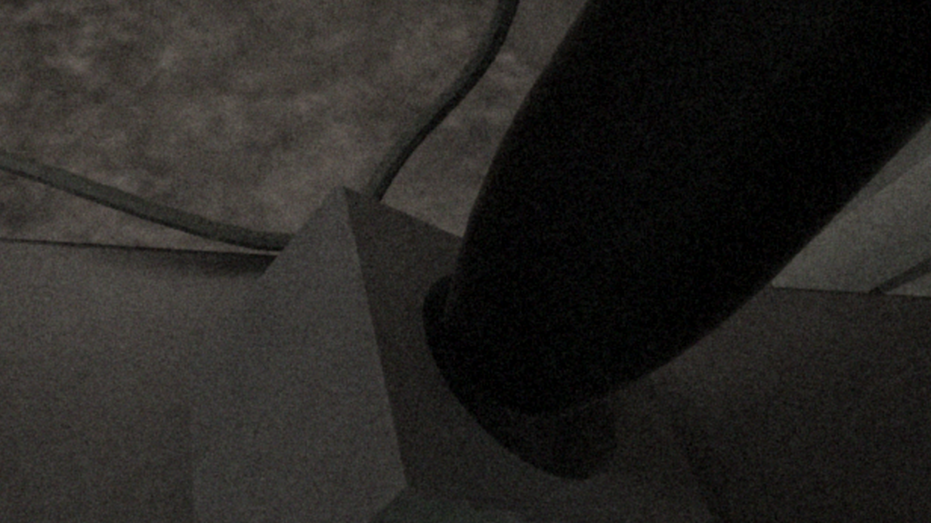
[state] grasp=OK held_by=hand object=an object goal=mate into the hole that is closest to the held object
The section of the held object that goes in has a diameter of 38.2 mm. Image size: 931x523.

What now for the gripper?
Swing the object's rear end 6° toward the bottom of the picture and 12° away from the viewer, pivoting on its leading end. Shift the object 2.8 mm toward the bottom of the picture and 5.0 mm away from the viewer. Then push it straight in.
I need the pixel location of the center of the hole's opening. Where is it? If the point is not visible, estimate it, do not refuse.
(523, 370)
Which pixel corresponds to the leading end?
(514, 353)
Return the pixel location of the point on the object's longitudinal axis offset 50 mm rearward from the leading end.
(711, 107)
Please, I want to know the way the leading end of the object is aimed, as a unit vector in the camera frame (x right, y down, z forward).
[-0.44, 0.65, 0.62]
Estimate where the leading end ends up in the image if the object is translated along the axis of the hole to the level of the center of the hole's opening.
(499, 368)
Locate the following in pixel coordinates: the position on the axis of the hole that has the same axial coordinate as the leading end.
(538, 356)
